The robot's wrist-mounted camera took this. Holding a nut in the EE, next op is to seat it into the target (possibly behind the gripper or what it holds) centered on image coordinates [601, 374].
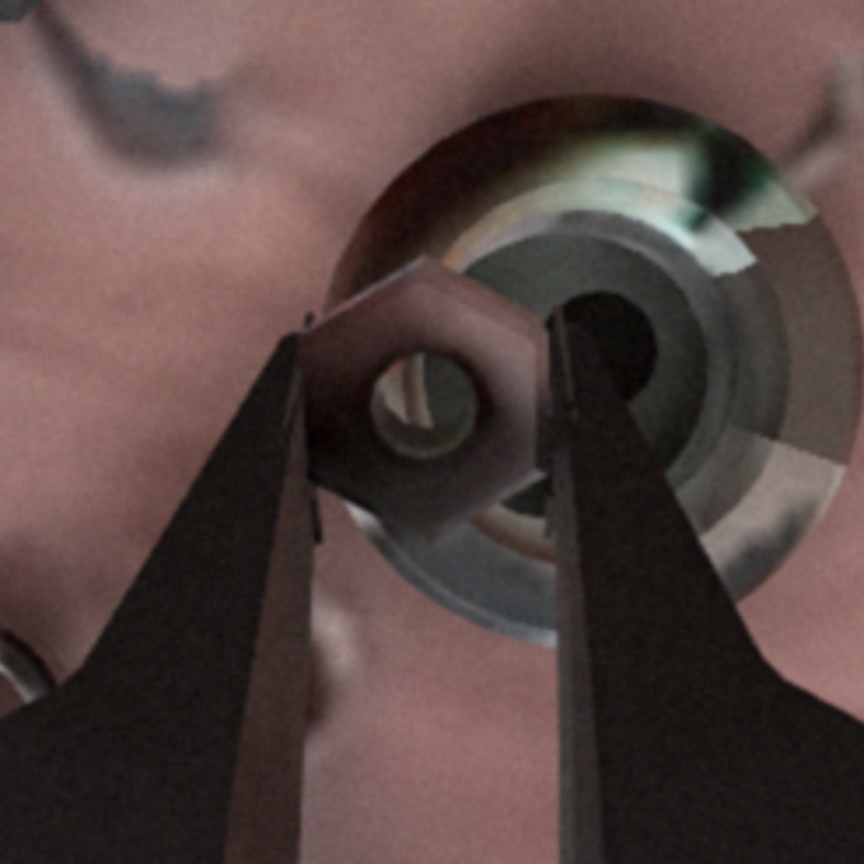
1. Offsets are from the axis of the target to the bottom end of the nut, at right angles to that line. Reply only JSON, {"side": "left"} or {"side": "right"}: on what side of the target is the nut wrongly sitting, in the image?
{"side": "left"}

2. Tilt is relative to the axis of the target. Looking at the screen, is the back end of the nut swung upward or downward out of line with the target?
downward

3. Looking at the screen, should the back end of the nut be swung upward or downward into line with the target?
upward

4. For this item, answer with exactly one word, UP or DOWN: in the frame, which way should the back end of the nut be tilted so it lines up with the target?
UP
